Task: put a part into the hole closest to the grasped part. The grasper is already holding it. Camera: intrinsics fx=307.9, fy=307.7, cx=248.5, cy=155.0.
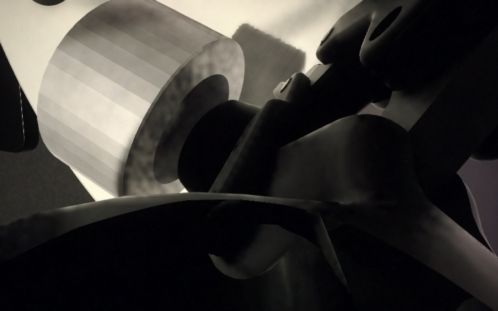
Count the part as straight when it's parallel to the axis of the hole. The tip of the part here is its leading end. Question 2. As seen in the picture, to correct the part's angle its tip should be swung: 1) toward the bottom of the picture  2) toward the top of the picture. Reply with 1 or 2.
1

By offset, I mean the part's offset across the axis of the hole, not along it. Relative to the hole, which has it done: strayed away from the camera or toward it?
away

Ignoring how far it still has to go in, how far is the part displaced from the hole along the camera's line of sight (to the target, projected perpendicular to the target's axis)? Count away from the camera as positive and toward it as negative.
+3.4 mm

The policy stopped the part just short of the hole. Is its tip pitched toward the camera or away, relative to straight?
Its tip is pitched away from the camera.

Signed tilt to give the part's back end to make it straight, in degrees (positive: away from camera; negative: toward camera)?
+11°
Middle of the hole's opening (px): (195, 131)
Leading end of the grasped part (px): (213, 144)
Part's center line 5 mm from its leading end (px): (221, 149)
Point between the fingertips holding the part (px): (251, 149)
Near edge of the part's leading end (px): (189, 129)
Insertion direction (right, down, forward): [-0.85, -0.50, 0.18]
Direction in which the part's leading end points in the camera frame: [-0.78, -0.51, 0.36]
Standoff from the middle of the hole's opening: 9.8 mm
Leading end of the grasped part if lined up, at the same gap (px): (212, 141)
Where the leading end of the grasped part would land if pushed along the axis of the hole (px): (196, 134)
